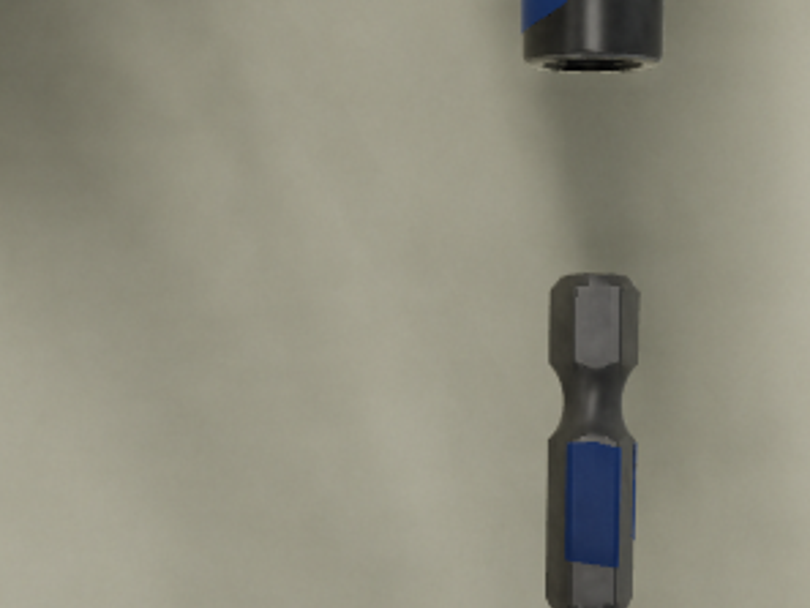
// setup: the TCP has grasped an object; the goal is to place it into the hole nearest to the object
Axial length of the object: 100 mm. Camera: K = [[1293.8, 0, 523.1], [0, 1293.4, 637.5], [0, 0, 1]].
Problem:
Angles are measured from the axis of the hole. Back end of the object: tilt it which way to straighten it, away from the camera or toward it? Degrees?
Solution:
Away from the camera, 8.5°

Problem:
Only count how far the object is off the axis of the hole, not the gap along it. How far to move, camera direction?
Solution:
2.8 mm toward the camera.
